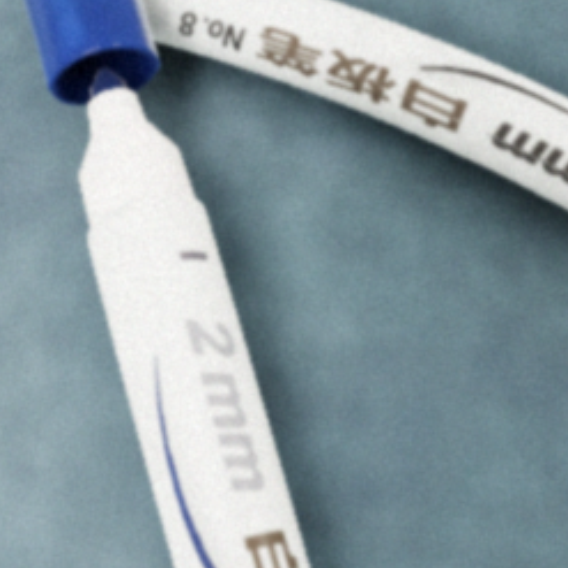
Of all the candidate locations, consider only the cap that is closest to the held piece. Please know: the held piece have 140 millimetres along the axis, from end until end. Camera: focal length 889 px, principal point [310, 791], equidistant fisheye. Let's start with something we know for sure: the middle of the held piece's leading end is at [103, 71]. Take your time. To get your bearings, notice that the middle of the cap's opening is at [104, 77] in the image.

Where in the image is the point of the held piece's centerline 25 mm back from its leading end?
[144, 217]
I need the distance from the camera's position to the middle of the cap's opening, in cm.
13.0 cm
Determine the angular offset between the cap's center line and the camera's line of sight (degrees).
57
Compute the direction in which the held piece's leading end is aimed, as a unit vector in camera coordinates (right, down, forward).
[-0.27, -0.95, -0.16]
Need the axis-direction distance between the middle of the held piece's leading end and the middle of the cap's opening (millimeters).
0
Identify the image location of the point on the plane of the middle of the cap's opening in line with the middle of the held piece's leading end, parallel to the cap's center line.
[103, 70]
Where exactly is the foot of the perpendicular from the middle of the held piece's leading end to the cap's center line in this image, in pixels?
[104, 77]
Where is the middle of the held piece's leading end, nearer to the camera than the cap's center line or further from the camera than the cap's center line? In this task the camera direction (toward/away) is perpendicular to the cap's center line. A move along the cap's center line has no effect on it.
nearer
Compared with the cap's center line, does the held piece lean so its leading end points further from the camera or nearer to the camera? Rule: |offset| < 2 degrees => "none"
further
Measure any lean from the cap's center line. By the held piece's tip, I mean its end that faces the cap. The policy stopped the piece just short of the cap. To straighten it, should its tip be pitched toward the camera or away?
Its tip should be pitched toward the camera.
